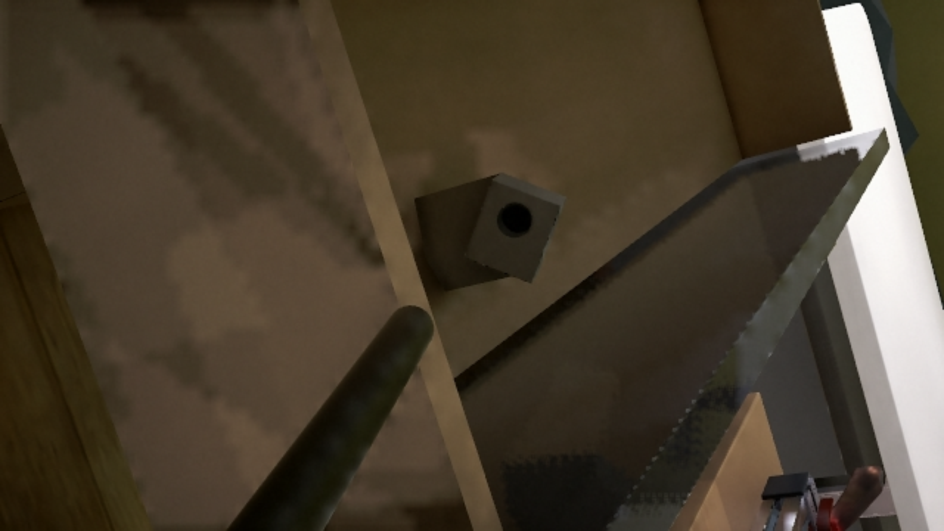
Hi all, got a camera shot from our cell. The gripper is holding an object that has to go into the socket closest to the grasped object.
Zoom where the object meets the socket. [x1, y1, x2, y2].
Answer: [280, 110, 580, 410]
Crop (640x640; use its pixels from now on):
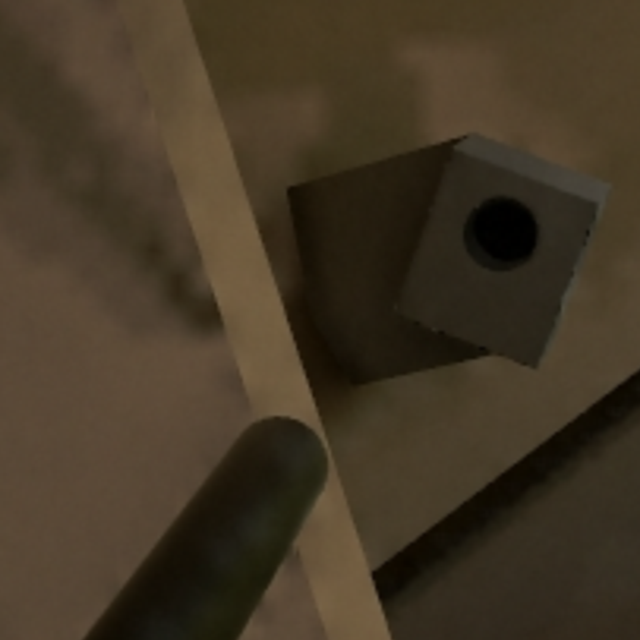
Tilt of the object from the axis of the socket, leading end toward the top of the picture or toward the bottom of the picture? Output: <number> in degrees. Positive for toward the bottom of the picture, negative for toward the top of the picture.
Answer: -1
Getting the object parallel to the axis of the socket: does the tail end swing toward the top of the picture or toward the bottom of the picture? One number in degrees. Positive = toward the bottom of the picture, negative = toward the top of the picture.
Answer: -1
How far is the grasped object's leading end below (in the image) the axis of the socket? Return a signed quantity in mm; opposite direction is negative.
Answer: -3
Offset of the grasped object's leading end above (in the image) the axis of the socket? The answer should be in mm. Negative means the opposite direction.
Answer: 3
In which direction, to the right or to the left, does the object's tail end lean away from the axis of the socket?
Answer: right
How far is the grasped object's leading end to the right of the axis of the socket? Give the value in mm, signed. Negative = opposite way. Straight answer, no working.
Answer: 2
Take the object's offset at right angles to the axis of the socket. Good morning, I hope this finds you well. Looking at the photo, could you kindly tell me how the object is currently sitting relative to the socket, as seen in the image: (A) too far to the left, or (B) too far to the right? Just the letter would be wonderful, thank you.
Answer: B
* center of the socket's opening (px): (500,234)
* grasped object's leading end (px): (280,464)
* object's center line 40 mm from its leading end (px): (187,600)
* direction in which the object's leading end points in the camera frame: [0.12, -0.21, 0.97]
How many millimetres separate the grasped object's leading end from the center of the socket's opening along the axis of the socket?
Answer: Can't tell exactly when looking along the axis: about 164 to 203 mm. A side view would settle it.
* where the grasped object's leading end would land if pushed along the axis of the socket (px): (510,219)
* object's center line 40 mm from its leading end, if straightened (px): (162,589)
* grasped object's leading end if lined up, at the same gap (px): (263,490)
